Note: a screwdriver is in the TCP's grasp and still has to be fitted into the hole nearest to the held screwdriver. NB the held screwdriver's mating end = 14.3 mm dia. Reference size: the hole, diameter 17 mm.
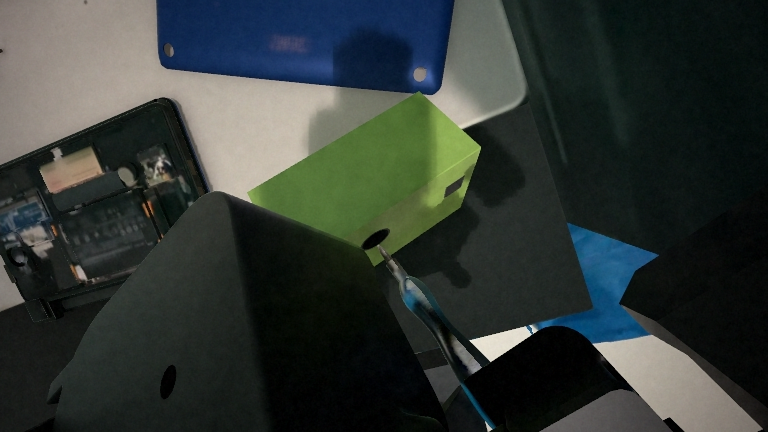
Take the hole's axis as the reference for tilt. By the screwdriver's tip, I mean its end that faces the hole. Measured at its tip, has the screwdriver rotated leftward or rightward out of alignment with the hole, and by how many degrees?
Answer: Leftward, 2°
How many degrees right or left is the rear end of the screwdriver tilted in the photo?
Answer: 2° right.
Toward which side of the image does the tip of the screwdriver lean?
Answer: Left
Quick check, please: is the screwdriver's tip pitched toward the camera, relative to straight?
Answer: Yes
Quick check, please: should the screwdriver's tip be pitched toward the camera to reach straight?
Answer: No
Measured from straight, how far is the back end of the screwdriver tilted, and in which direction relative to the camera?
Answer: 5°, away from the camera
